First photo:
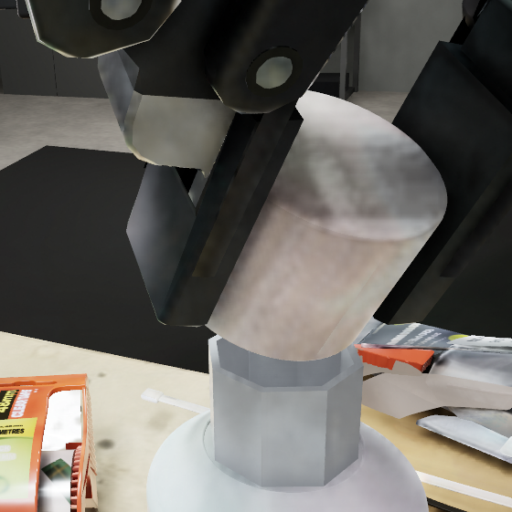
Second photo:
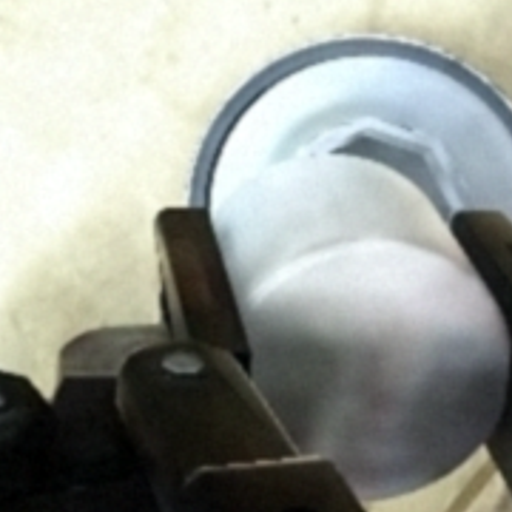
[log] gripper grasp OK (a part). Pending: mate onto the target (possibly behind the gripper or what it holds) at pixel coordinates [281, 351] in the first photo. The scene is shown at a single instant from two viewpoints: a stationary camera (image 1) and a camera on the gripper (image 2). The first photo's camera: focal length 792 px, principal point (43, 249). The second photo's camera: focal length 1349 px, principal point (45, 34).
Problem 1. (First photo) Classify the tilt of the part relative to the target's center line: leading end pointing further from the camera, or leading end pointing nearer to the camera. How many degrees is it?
further, 18 deg
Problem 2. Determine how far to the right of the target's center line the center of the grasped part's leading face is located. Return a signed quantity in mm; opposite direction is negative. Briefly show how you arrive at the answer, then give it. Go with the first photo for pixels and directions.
Leading end at (263, 279), target at (281, 351)
Gap along the axis ≈ 19.0 mm
Pushed straight on, it lands at (263, 381)
Its miss has a component of 17.9 px to the left
Scale that way ≈ 6.03 px/mm
Offset = 17.9 / 6.03 = 3.0 mm
Final answer: -3.0
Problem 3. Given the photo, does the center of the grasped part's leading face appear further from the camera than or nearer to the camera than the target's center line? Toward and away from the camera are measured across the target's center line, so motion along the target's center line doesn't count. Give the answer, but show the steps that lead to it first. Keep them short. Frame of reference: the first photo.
Leading end at (263, 279), target at (281, 351)
Gap along the axis ≈ 19.0 mm
Pushed straight on, it lands at (263, 381)
Its miss has a component of 30.5 px nearer to the camera
Scale that way ≈ 3.08 px/mm
Offset = 30.5 / 3.08 = 9.9 mm
Final answer: nearer
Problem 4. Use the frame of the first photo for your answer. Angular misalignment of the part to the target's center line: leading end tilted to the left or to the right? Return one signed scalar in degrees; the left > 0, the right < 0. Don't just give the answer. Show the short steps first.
Leading end at (263, 279)
20 mm back along its center line: (316, 184)
If it were straight, that would be at (263, 158)
The difference has a component of 52.2 px to the right
At about 7.23 px/mm, that's 52.2 / 7.23 = 7.2 mm
Its tail end leans asin(7.2 / 20) = 21° that way, so its leading end points to the left
Final answer: 21
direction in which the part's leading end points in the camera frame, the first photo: [-0.18, 0.70, 0.69]
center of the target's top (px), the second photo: (374, 212)
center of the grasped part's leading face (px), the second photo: (321, 271)
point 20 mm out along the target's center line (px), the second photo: (378, 212)
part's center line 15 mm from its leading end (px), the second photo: (346, 330)
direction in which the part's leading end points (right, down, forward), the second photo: [0.00, -0.29, 0.96]
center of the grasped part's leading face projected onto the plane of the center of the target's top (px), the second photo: (323, 265)
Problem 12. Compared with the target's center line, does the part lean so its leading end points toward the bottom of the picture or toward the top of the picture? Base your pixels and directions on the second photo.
up
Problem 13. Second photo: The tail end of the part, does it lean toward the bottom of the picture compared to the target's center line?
yes
